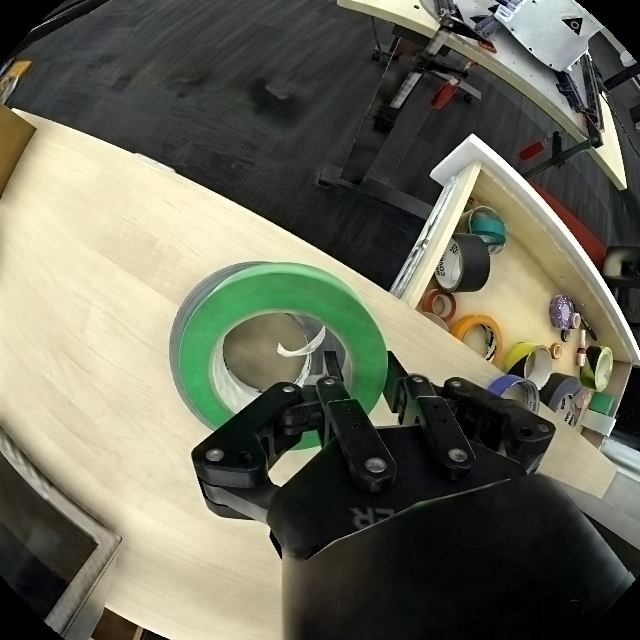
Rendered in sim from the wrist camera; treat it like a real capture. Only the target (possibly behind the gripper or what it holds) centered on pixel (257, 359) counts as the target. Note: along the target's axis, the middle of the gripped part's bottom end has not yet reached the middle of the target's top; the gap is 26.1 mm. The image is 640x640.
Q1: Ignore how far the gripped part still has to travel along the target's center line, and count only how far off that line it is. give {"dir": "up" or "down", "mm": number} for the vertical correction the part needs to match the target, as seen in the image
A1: {"dir": "down", "mm": 6}
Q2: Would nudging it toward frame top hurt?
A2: Yes
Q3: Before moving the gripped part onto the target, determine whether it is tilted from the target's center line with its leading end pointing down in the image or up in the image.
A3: up
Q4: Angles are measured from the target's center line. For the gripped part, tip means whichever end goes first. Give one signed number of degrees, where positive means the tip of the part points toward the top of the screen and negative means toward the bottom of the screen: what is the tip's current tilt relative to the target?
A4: 19
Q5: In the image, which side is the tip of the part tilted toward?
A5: Right
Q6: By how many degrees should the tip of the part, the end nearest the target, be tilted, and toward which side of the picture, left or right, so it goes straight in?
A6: 3° to the left
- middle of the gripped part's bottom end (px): (282, 356)
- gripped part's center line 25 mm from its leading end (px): (278, 379)
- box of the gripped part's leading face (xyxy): [192, 262, 377, 425]
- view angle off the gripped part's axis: 30 degrees
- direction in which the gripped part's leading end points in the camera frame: [-0.04, -0.37, 0.93]
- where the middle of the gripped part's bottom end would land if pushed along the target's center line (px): (283, 350)
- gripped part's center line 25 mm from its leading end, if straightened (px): (280, 365)
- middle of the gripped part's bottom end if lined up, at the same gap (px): (252, 366)
